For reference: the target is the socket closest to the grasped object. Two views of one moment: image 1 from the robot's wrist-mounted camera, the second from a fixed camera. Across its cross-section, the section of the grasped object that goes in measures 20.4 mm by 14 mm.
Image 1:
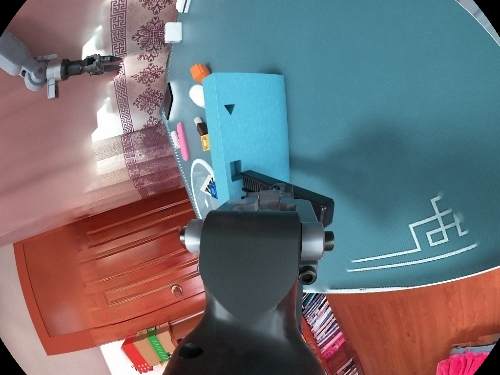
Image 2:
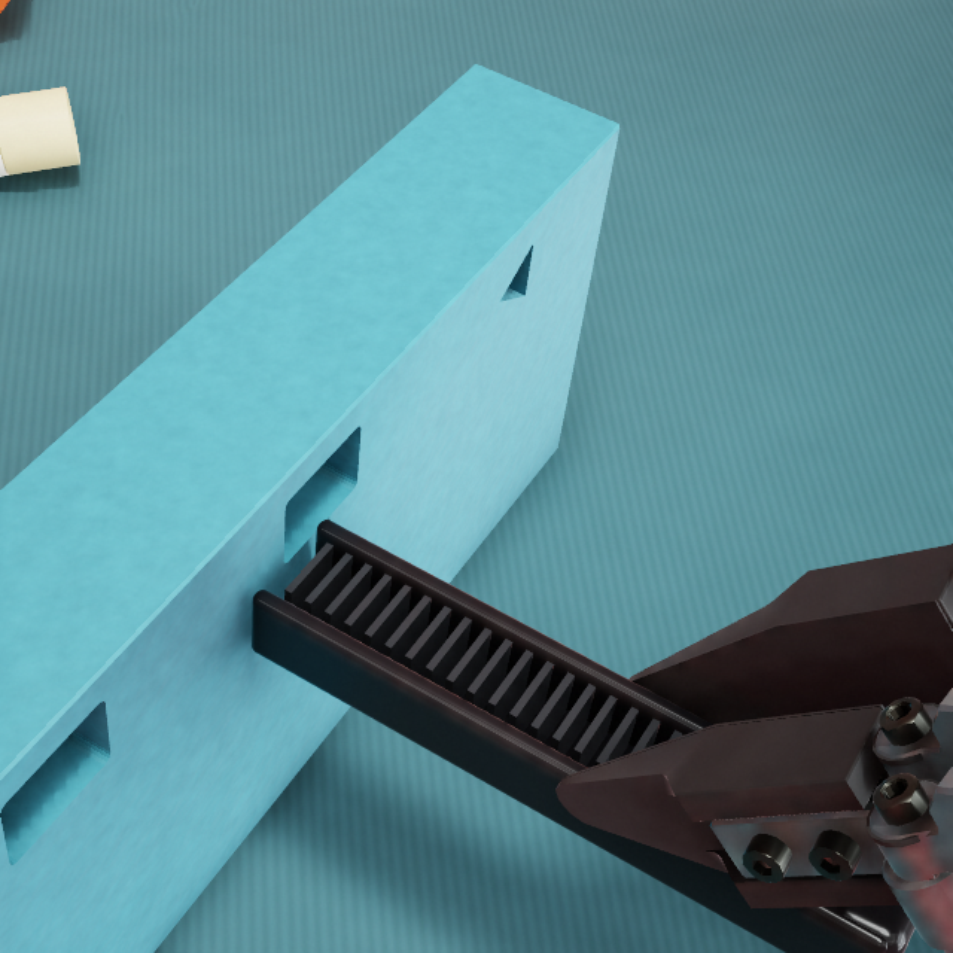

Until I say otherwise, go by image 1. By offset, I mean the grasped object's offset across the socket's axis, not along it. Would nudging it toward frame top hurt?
No
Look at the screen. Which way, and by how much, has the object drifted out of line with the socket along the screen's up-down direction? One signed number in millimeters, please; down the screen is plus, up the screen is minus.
+5.6 mm
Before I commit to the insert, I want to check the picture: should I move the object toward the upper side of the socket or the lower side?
Move it toward the upper side in the picture.
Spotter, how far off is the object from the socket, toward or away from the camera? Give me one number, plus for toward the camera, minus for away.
-13.7 mm
